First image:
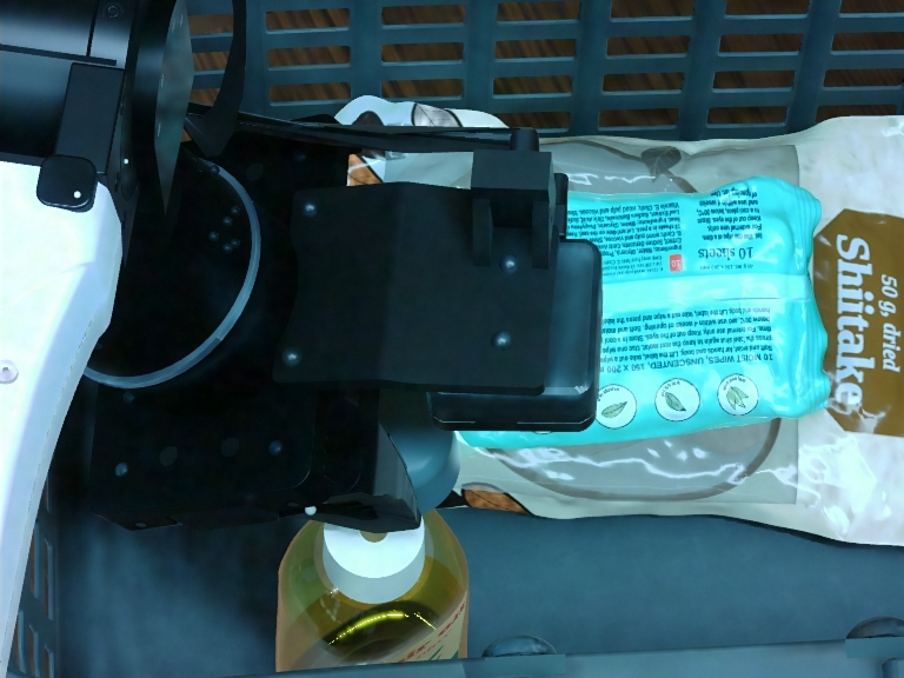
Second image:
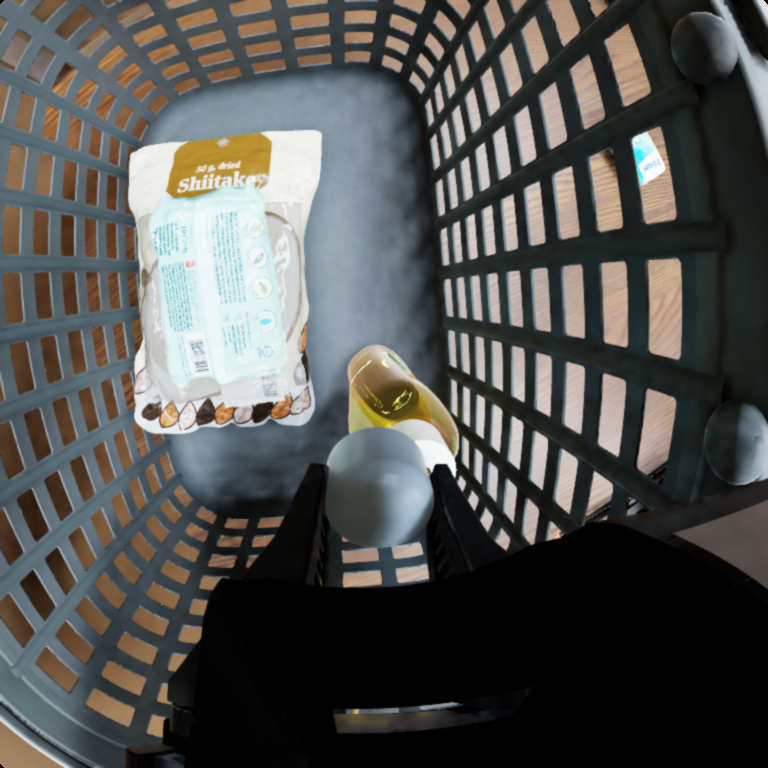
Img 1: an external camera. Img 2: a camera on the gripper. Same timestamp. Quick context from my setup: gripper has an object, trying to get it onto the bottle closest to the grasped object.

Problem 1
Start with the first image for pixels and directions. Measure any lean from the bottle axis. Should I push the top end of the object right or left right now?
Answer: Right
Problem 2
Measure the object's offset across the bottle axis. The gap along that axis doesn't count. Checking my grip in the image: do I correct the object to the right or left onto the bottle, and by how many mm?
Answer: Left, 7 mm
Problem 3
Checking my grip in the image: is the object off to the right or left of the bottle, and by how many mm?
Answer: Right, 7 mm
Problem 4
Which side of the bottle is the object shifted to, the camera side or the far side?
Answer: The far side, 17 mm.
